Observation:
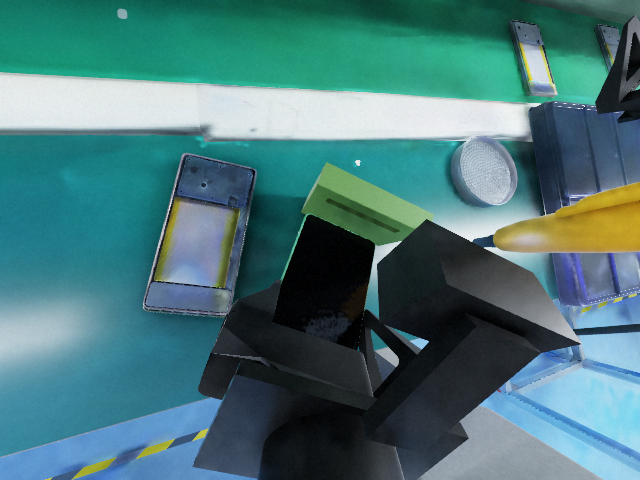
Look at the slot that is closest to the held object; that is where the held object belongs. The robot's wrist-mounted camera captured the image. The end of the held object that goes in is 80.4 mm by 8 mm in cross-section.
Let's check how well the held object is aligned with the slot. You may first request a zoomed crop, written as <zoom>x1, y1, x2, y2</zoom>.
<zoom>270, 160, 470, 360</zoom>
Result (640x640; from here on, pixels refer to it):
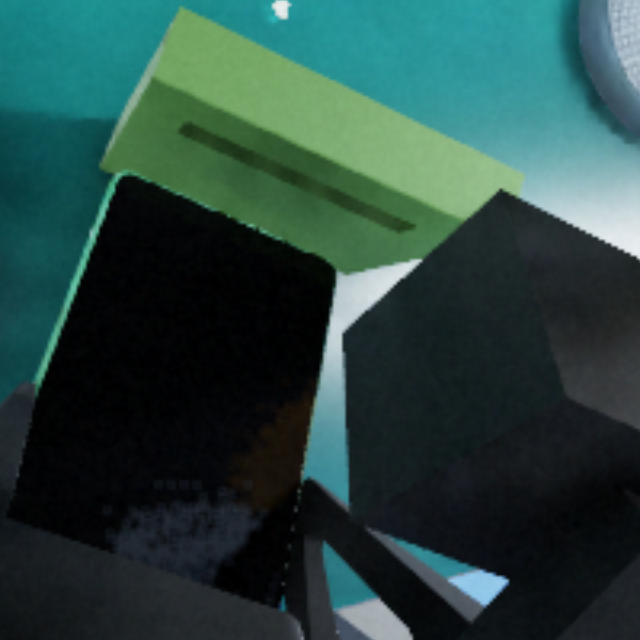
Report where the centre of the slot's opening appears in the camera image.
(298, 180)
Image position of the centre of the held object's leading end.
(228, 219)
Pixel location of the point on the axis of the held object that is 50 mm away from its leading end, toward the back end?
(190, 361)
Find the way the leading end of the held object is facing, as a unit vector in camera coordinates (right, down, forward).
[0.27, -0.85, 0.46]
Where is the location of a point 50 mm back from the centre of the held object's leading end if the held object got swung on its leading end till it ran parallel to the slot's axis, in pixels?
(177, 366)
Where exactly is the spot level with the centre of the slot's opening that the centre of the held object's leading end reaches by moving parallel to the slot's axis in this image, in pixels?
(247, 167)
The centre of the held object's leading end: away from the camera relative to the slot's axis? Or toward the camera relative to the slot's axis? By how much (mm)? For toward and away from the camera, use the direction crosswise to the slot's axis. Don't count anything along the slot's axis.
Unclear from this view: probably between 1.0 mm toward and 11.0 mm away. I'd look again from closer, or from another side.
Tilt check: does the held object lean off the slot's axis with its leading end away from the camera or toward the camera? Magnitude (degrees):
away, 15°
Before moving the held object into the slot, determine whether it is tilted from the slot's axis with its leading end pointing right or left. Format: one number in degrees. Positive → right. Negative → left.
-4
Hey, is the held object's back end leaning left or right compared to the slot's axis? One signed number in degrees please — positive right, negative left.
4
